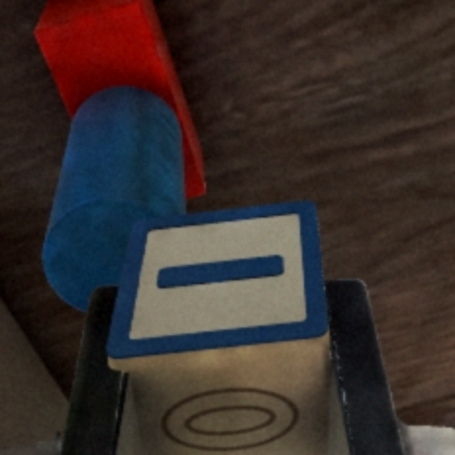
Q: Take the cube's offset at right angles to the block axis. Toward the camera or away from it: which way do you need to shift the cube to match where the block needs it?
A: Away
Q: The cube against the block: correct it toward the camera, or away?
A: away
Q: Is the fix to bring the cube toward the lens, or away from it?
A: Away from the lens, 13.0 mm.
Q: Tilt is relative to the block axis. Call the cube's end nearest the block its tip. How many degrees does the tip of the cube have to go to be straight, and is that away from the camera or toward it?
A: 7°, away from the camera
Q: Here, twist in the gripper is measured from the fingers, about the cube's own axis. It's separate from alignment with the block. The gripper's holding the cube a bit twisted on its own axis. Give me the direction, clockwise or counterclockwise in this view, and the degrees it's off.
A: Counterclockwise, 5°
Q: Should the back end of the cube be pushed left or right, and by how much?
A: Right, 3°
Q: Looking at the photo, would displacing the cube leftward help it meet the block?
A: Yes
